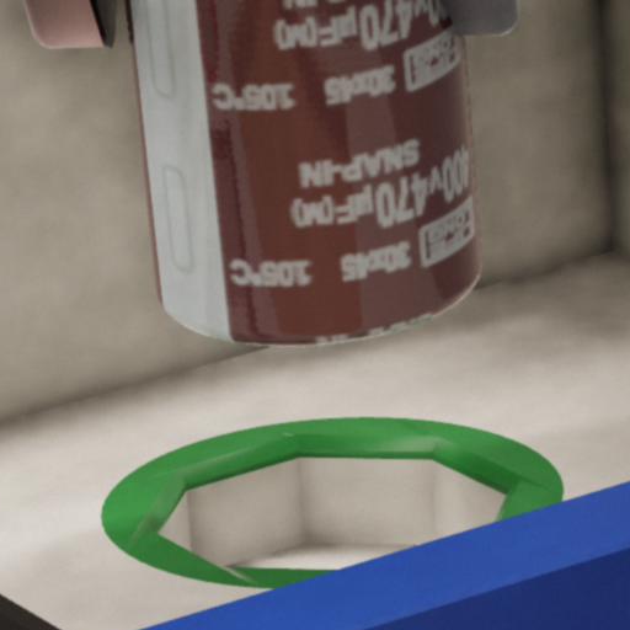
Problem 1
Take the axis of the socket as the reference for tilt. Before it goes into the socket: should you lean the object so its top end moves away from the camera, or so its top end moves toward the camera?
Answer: away

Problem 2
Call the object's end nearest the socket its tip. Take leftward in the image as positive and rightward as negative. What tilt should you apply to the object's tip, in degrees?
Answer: 1.5°

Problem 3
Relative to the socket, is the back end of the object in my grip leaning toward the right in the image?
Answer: No

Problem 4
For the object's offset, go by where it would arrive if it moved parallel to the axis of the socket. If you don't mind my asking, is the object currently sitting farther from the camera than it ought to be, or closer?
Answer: closer

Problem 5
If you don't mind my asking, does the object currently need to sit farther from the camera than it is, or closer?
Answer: farther

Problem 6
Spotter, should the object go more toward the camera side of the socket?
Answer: No
